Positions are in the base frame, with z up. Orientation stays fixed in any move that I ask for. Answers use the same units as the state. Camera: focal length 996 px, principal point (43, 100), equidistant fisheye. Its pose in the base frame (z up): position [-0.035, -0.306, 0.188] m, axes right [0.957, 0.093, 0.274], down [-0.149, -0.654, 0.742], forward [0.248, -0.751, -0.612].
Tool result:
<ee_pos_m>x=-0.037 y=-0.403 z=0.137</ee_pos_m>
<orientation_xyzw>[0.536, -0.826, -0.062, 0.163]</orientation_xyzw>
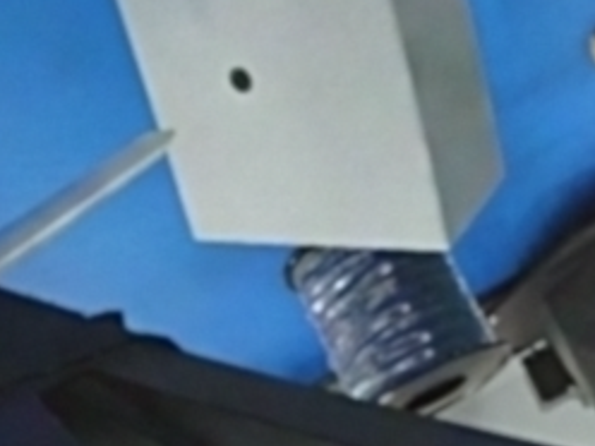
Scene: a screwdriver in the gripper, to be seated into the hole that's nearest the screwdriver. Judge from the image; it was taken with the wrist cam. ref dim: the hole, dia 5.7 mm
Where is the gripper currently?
x=-0.037 y=-0.403 z=0.137
